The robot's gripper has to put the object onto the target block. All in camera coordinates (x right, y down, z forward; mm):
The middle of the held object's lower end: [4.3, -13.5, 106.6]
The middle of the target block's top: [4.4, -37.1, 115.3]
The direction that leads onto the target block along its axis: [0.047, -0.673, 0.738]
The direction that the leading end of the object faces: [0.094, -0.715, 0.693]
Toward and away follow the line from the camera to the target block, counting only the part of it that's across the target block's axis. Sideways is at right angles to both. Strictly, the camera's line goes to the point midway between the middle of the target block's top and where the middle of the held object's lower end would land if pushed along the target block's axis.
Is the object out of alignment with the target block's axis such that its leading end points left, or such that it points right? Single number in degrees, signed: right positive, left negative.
3
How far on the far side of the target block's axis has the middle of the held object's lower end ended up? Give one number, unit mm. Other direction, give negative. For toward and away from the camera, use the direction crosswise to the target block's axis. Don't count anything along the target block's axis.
11.6
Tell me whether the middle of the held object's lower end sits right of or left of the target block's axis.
Right
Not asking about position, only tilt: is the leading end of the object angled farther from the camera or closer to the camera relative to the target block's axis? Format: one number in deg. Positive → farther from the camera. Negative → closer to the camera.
-4
